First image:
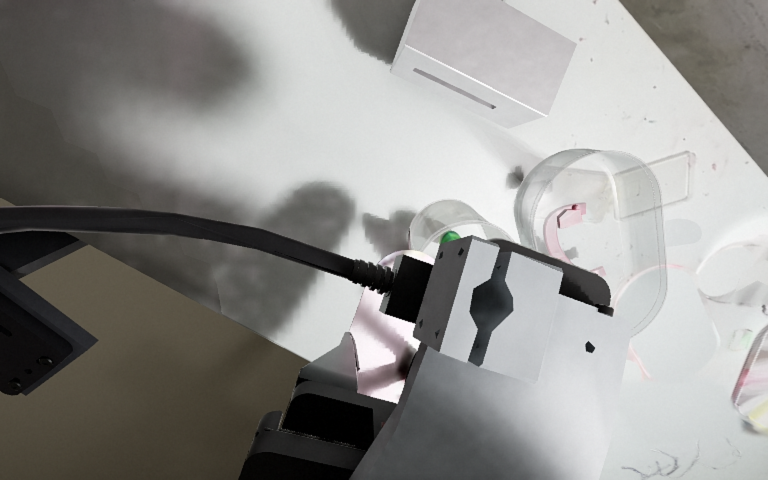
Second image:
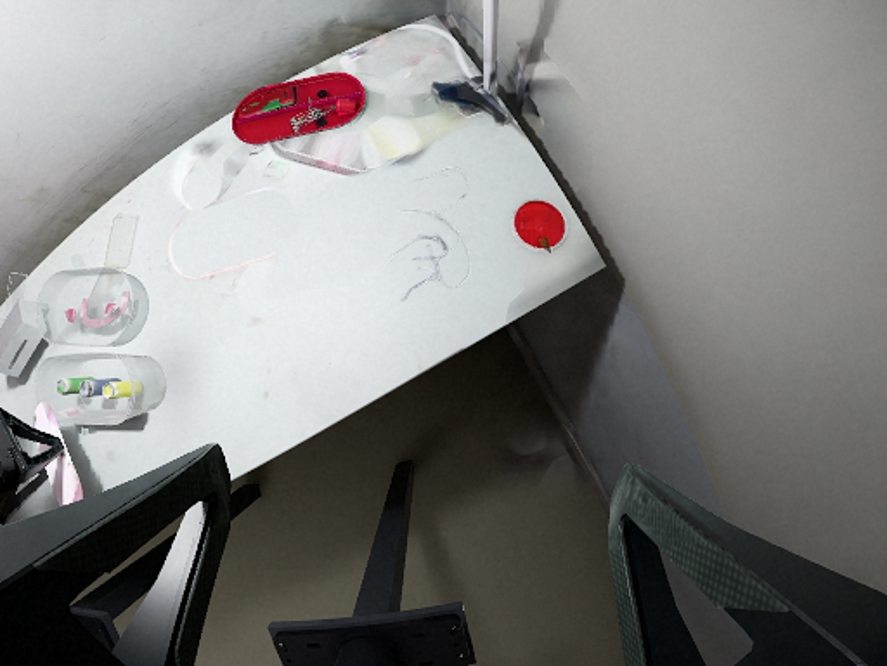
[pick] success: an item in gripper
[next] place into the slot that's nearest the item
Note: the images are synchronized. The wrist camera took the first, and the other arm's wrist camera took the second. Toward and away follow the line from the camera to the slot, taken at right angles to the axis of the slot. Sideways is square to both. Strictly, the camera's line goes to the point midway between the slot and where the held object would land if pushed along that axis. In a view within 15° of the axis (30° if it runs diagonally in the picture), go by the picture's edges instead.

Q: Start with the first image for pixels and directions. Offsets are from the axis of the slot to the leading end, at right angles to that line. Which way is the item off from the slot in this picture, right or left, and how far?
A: Right, 14.9 mm

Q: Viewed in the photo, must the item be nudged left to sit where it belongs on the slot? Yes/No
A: Yes

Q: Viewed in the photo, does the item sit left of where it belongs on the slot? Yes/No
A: No
